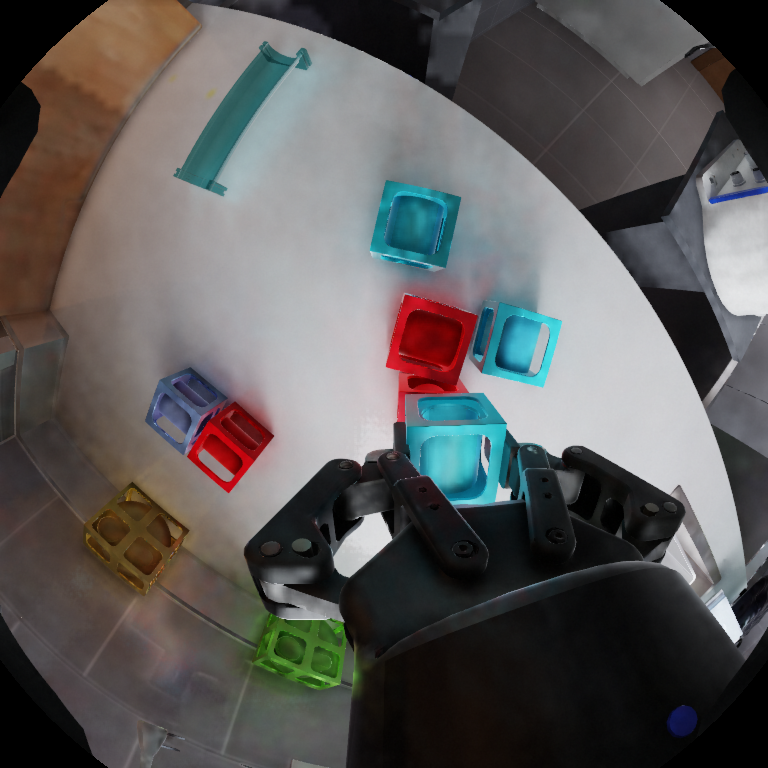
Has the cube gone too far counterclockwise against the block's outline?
Yes

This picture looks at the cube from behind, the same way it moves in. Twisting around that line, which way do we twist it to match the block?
Clockwise.

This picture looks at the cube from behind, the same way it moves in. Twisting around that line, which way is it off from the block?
Counterclockwise.

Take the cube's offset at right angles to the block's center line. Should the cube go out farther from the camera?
Yes

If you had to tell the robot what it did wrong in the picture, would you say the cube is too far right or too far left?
I'd say it's too far right.

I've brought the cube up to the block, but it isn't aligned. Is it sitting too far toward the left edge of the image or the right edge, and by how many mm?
The right edge, 6 mm

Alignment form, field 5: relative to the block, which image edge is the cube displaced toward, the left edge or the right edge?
Right edge
